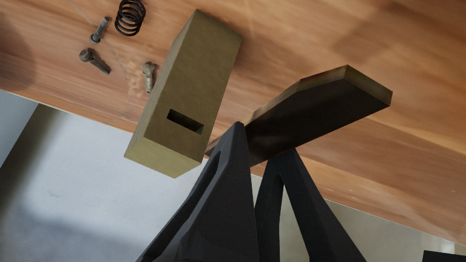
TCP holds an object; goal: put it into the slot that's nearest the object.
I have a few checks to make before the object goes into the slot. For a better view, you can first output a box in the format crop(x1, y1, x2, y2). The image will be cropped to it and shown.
crop(130, 40, 350, 260)
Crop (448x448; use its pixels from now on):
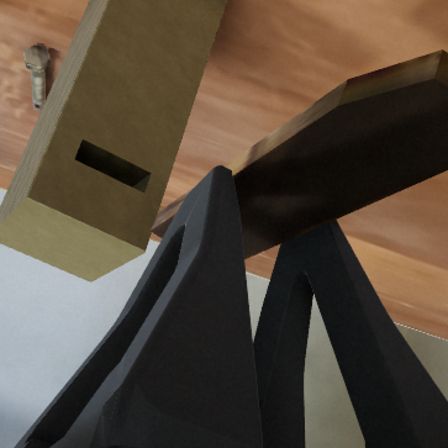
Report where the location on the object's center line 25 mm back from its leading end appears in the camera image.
[235, 215]
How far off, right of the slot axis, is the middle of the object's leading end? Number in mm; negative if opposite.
14.0
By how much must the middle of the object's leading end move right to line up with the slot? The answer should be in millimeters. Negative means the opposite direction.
-14.0
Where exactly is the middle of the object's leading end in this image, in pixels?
[187, 242]
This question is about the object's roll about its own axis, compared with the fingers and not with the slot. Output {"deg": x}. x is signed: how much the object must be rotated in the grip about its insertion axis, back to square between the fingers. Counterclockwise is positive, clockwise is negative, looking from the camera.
{"deg": 7.0}
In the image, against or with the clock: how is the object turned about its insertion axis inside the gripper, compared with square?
with the clock
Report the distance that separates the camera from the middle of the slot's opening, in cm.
21.5 cm
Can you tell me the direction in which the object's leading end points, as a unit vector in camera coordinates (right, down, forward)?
[-0.47, 0.31, 0.83]
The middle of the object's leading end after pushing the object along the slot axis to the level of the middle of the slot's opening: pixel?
[157, 257]
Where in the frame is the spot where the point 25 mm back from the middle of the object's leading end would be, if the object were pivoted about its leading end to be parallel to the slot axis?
[236, 217]
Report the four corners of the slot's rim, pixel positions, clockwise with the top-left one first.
[82, 139], [151, 173], [144, 193], [74, 159]
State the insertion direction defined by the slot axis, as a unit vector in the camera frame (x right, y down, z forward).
[-0.48, 0.29, 0.83]
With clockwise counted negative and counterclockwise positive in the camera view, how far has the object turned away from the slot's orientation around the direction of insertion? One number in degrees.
-7.2°
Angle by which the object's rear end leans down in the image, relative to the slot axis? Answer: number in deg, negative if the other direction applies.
-0.6
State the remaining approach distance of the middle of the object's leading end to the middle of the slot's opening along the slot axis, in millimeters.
17.7 mm
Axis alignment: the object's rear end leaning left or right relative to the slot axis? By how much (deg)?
0.6 degrees left
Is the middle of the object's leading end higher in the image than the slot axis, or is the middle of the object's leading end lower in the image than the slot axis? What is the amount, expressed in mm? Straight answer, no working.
24.2 mm lower
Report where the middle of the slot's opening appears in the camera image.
[113, 166]
